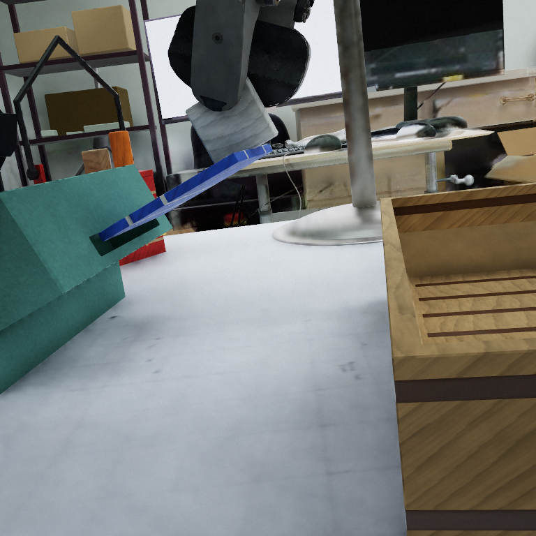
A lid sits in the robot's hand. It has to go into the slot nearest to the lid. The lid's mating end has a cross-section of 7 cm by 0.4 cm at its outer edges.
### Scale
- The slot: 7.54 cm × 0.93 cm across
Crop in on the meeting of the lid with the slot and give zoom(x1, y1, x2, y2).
zoom(50, 40, 370, 360)
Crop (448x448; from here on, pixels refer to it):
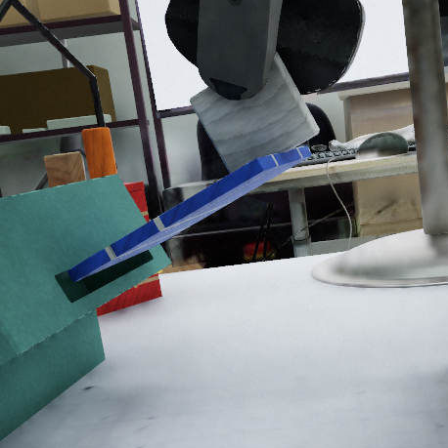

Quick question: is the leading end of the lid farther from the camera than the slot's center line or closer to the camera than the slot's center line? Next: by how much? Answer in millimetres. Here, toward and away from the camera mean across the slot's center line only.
1 mm closer

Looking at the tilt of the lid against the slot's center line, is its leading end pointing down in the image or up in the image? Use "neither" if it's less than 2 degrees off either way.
neither

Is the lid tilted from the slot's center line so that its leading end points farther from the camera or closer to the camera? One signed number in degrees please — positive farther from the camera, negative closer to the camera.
3

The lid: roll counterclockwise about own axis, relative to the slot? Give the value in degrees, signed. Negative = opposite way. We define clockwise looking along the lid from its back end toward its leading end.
-1

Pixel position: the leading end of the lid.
[115, 257]

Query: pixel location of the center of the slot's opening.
[110, 266]

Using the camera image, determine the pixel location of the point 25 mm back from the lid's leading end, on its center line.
[176, 221]

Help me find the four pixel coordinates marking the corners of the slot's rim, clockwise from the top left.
[53, 276], [140, 237], [154, 258], [71, 303]

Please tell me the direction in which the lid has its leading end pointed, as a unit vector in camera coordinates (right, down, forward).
[-0.85, 0.44, 0.29]

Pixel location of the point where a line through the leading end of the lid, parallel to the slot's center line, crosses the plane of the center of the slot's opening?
[107, 262]

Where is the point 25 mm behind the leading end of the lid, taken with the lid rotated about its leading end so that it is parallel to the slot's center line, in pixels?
[176, 220]
